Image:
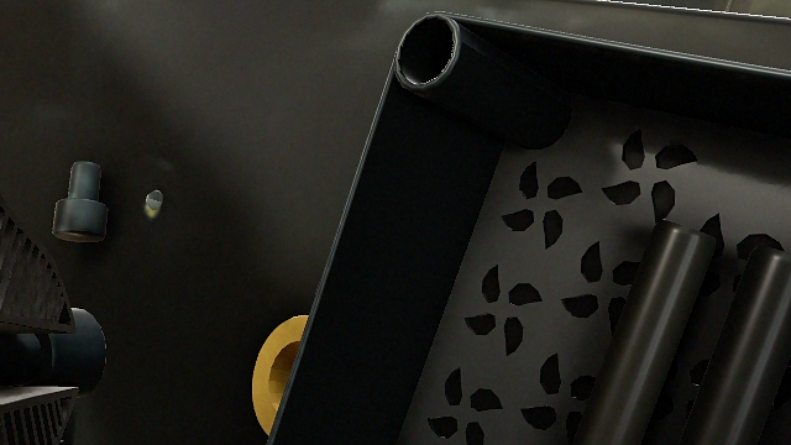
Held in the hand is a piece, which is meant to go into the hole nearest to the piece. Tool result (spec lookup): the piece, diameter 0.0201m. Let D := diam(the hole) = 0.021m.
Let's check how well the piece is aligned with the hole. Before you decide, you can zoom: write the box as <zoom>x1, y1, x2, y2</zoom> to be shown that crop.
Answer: <zoom>0, 5, 440, 445</zoom>
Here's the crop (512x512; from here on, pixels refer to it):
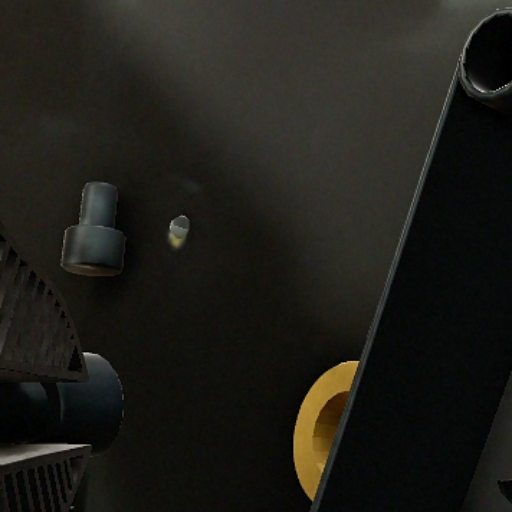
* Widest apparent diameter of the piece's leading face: 104 px
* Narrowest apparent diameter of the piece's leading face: 66 px
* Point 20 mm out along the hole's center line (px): (278, 426)
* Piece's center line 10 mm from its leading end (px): (48, 408)
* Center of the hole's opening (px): (343, 435)
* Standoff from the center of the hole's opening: 59 mm
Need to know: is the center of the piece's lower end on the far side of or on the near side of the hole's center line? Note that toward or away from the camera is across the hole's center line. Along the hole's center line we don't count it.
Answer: Far side
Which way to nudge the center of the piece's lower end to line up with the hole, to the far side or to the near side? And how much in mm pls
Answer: 10 mm to the near side
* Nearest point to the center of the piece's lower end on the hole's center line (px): (122, 404)
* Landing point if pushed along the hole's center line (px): (313, 434)
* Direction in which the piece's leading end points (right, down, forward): [0.54, 0.06, 0.84]
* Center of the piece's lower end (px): (93, 404)
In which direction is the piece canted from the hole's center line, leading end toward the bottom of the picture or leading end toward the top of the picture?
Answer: Up
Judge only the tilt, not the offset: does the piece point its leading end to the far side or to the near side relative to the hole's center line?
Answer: Far side
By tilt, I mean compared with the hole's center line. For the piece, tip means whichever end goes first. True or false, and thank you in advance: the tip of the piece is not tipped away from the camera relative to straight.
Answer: False
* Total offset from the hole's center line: 10 mm
